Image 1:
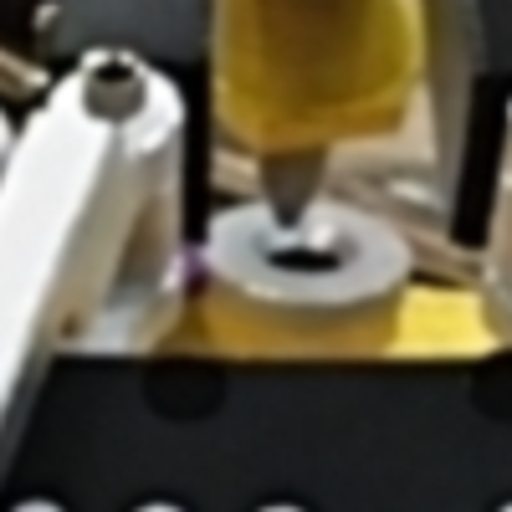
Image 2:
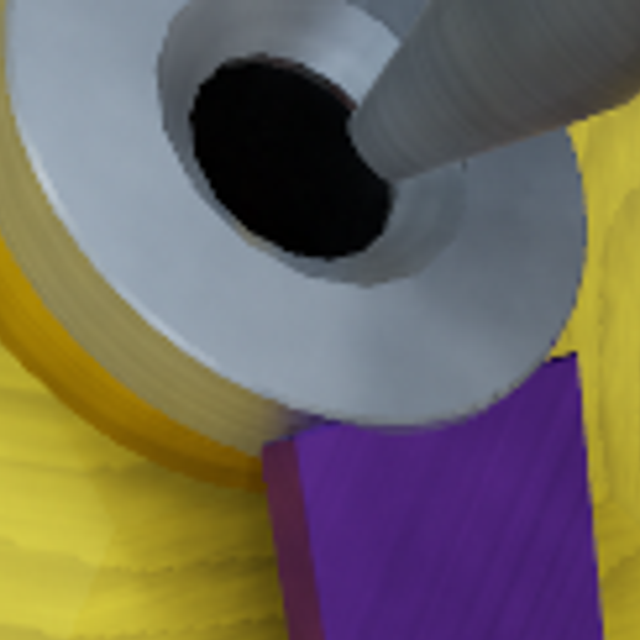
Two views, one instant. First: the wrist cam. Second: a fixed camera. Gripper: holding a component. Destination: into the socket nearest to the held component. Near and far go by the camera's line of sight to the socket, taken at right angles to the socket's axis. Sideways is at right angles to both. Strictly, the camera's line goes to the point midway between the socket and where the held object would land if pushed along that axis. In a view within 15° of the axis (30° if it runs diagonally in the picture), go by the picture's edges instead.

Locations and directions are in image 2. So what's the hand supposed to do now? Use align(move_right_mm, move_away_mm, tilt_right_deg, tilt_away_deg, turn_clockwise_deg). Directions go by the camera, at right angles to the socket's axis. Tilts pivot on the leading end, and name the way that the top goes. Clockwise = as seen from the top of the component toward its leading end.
align(-2.5, 1.4, -10, -22, 0)
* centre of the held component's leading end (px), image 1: [287, 221]
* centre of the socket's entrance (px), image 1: [305, 247]
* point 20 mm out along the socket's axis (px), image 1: [316, 118]
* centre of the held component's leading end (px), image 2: [376, 148]
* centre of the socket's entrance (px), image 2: [316, 131]
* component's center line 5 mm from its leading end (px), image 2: [451, 91]
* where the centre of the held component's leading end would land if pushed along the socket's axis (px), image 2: [343, 186]
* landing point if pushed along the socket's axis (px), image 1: [285, 245]
